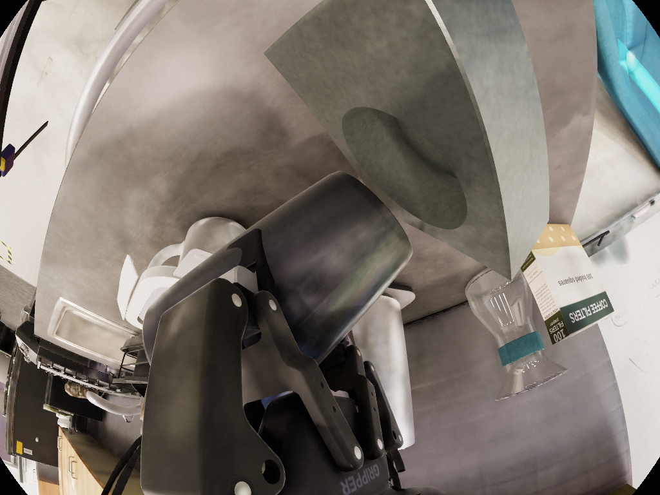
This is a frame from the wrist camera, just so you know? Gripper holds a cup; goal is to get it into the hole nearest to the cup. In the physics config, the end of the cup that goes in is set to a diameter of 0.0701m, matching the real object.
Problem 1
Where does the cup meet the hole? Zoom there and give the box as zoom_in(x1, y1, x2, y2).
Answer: zoom_in(220, 50, 520, 350)
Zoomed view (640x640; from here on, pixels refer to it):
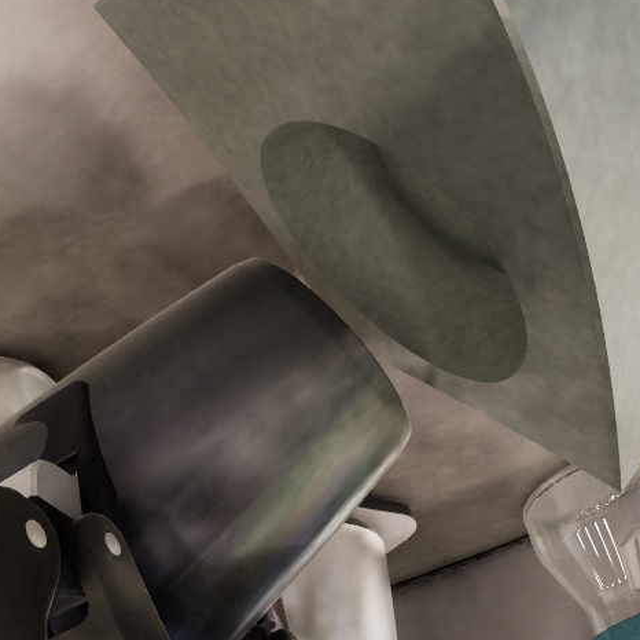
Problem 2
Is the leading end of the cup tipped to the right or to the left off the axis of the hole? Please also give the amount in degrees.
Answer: right, 4 degrees
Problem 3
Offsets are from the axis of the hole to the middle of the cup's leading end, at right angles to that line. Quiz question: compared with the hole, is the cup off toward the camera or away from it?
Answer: Away from it
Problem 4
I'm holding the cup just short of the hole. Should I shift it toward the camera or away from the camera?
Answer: I should shift it toward the camera.
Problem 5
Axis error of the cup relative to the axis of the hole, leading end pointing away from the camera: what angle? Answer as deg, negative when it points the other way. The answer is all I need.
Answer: -1
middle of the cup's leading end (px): [327, 350]
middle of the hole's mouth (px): [384, 262]
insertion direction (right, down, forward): [0.69, -0.72, 0.04]
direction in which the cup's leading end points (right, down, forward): [0.74, -0.67, 0.02]
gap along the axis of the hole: 18.0 mm
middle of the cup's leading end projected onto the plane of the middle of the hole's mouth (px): [374, 300]
